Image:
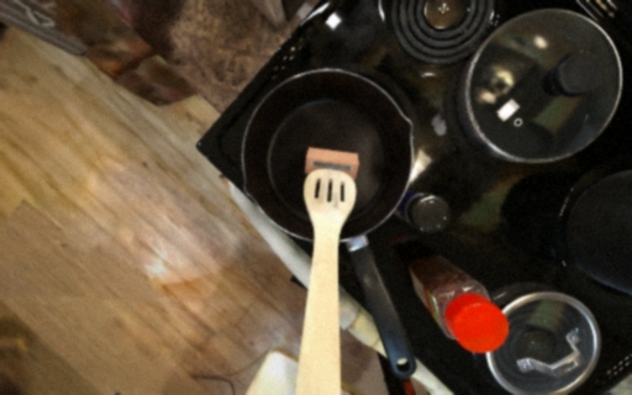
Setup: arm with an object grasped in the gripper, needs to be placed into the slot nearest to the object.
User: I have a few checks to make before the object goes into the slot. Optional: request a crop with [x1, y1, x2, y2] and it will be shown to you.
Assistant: [260, 150, 400, 290]
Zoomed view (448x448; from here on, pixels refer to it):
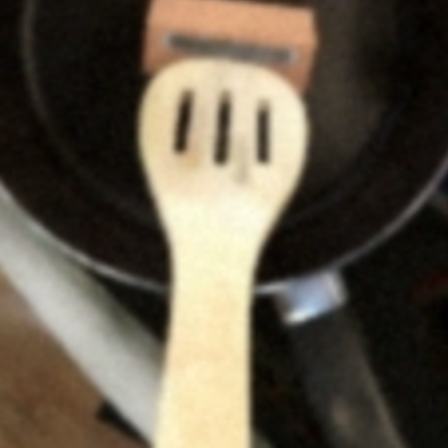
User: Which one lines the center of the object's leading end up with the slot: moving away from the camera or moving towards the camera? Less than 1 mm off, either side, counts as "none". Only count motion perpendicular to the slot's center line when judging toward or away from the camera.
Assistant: Towards
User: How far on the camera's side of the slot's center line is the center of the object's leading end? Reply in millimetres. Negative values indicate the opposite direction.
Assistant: -5
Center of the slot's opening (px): (229, 50)
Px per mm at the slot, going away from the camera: 2.3
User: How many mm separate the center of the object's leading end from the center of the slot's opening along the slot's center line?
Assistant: Can't tell exactly at this size: roughly 0 to 13 mm. A closer look would settle it.
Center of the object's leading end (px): (228, 66)
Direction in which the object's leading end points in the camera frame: [0.08, -0.58, 0.81]
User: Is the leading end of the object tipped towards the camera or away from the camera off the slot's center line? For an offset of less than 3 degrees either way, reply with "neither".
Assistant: neither
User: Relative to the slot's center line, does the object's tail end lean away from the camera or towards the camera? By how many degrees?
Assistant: 0 degrees
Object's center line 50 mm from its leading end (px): (223, 138)
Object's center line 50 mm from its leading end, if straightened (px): (223, 137)
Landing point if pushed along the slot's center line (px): (228, 60)
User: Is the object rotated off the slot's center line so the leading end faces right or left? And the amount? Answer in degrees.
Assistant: 0 degrees
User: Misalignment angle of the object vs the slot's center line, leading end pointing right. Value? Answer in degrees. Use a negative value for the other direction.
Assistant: 0
